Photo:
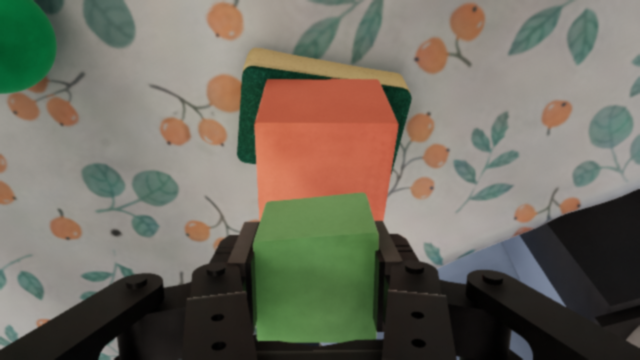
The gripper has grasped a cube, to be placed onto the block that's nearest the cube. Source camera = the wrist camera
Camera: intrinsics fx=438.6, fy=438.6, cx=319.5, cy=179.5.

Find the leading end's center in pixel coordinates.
[315, 239]

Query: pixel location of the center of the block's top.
[324, 185]

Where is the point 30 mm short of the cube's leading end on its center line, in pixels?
[317, 276]

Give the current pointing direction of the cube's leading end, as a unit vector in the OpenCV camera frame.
[-0.03, -0.26, 0.97]

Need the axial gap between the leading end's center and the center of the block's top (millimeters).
61 mm

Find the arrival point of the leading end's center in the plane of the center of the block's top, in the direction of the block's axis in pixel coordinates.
[314, 162]

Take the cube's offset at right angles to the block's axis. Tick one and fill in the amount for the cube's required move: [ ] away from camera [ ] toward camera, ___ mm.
Away from camera, 14 mm

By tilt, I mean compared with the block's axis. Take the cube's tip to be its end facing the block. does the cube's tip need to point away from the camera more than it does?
no

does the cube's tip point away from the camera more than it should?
yes
